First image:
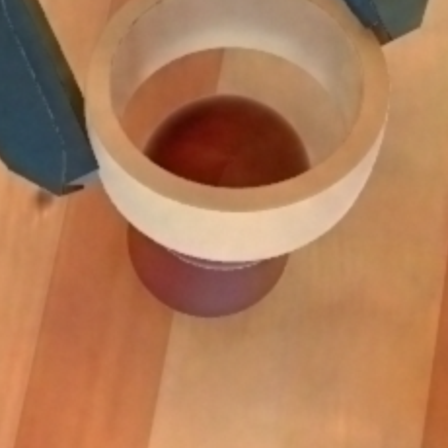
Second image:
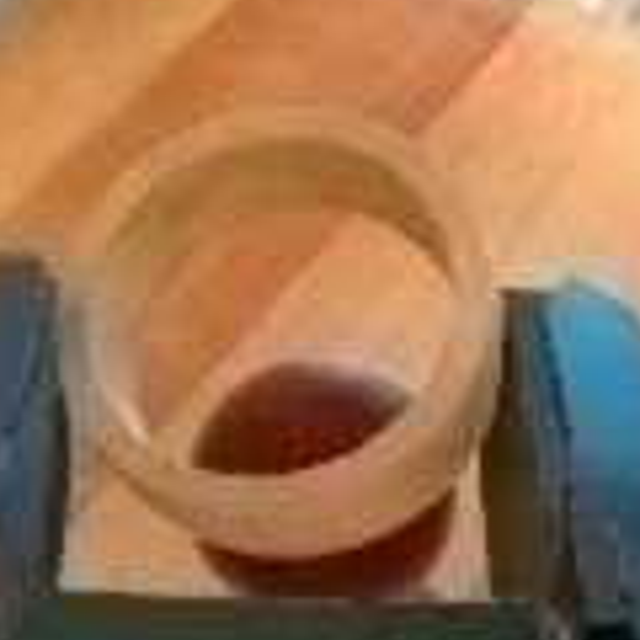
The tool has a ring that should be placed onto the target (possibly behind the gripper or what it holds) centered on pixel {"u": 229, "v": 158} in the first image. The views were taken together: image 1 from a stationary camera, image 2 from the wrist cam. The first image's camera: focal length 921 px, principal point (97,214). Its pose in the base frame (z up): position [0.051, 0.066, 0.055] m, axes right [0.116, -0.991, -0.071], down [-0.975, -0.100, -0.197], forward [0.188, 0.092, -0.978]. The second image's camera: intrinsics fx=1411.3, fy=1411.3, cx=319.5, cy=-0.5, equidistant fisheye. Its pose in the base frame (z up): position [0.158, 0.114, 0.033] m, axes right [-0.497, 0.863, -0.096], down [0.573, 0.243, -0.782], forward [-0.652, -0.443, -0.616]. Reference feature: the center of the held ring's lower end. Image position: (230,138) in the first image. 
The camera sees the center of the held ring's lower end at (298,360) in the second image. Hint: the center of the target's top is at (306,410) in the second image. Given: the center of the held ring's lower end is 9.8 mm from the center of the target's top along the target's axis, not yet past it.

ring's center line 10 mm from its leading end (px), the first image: (233,100)
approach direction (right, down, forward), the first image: [0.07, 0.20, 0.98]
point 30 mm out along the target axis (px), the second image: (271,217)
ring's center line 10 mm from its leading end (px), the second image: (277,320)
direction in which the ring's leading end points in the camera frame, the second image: [0.18, 0.58, 0.79]
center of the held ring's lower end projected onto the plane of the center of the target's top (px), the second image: (308,415)
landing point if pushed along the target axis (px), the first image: (226,155)

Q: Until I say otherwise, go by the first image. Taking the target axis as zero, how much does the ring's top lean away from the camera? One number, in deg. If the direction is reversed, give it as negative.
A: 15

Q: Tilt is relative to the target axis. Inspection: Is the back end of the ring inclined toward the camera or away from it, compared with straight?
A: The back end is inclined 15° away from the camera.

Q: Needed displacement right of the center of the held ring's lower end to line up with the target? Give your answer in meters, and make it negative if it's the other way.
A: 0.0007

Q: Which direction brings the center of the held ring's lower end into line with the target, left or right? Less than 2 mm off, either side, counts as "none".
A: none

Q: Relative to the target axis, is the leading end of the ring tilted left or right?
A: right

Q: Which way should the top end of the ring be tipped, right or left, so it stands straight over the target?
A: It should be tipped right.

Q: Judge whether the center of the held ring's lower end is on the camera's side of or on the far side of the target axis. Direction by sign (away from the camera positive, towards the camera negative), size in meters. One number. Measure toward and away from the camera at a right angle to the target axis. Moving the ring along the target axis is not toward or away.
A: 0.0004
